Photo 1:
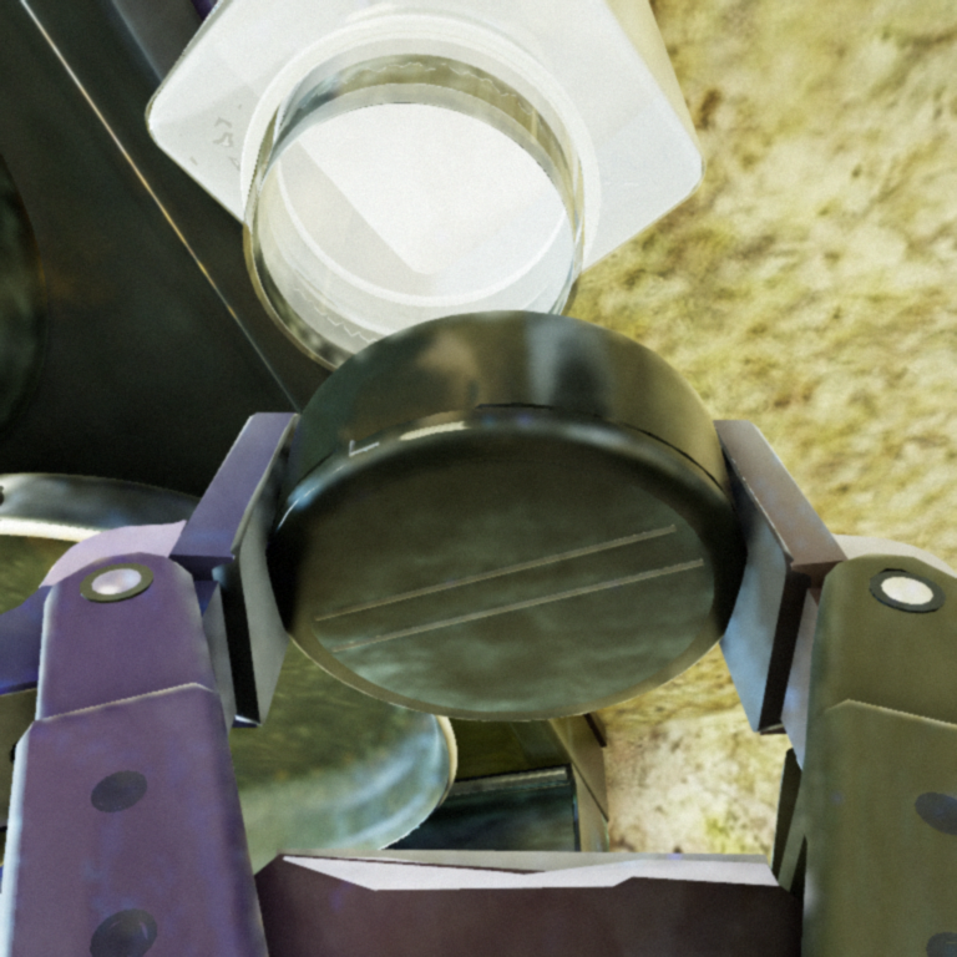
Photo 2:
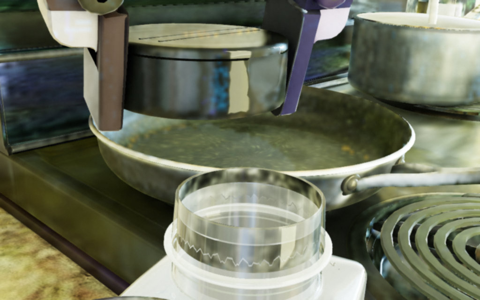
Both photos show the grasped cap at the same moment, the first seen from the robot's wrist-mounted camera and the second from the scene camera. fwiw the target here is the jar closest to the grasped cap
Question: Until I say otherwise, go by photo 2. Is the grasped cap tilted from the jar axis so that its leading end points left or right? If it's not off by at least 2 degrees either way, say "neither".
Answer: neither

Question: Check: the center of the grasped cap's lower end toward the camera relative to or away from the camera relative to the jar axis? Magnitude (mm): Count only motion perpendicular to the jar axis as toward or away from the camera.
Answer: away, 6.7 mm

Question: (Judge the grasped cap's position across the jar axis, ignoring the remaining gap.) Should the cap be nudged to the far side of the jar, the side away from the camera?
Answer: No

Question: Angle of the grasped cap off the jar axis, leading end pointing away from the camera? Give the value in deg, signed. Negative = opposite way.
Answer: 0
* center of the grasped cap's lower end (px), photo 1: (503, 484)
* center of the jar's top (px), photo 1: (414, 264)
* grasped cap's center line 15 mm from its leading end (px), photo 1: (504, 575)
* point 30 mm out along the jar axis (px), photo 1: (395, 399)
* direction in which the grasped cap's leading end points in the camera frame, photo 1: [0.01, -0.71, 0.70]
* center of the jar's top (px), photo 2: (250, 194)
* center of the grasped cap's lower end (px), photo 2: (198, 95)
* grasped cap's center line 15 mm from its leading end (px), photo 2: (198, 48)
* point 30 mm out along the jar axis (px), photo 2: (255, 104)
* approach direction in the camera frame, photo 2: [-0.04, 0.94, 0.33]
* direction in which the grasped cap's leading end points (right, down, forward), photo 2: [-0.04, 0.94, 0.34]
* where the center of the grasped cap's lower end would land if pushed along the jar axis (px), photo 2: (196, 184)
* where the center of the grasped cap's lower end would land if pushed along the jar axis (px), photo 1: (503, 343)
